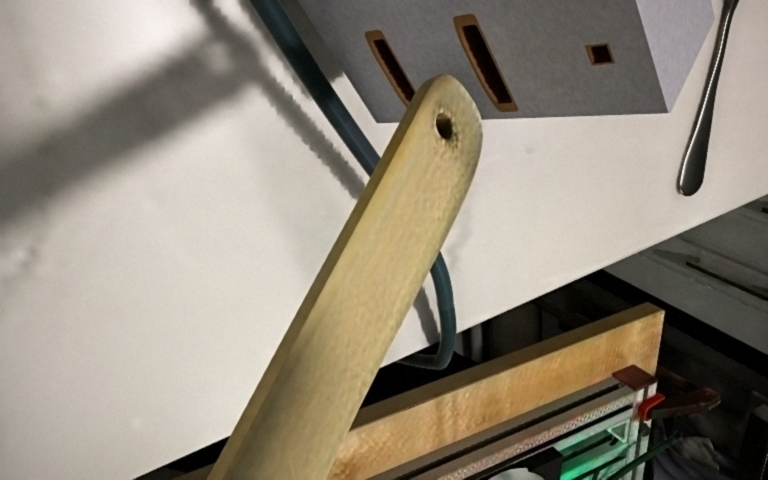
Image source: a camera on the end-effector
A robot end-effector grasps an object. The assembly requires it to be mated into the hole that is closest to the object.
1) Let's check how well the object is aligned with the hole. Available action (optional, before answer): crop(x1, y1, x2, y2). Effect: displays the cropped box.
crop(170, 0, 610, 440)
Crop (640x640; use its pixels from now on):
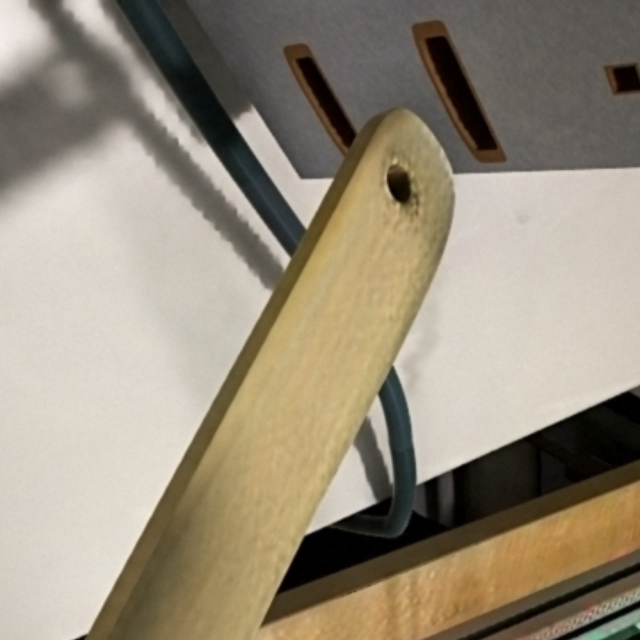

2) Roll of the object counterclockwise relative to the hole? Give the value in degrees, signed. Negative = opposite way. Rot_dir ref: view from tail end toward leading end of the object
7

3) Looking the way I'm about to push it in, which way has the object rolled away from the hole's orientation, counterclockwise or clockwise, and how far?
Counterclockwise, 7°.

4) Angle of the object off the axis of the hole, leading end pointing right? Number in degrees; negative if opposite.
-6

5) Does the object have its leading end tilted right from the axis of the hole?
No

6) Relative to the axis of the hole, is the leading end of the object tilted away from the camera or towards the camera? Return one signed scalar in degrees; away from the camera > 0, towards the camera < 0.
9

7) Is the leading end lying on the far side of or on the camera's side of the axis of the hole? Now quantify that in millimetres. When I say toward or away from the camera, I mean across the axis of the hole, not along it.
Far side, 0.5 mm

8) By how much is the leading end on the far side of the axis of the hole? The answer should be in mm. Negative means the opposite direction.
0.5

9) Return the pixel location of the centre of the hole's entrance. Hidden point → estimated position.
(458,96)

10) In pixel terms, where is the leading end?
(425,140)

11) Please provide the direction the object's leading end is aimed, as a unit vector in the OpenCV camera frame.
[0.37, -0.75, 0.55]

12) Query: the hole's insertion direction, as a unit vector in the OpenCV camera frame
[0.50, -0.75, 0.42]

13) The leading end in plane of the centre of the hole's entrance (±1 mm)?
No

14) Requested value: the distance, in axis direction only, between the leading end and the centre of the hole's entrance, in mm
13.6 mm

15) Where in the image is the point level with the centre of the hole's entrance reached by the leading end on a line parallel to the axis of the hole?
(455,96)

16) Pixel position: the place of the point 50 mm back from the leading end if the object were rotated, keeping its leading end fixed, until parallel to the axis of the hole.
(297,327)

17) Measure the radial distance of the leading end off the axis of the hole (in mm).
0.7 mm
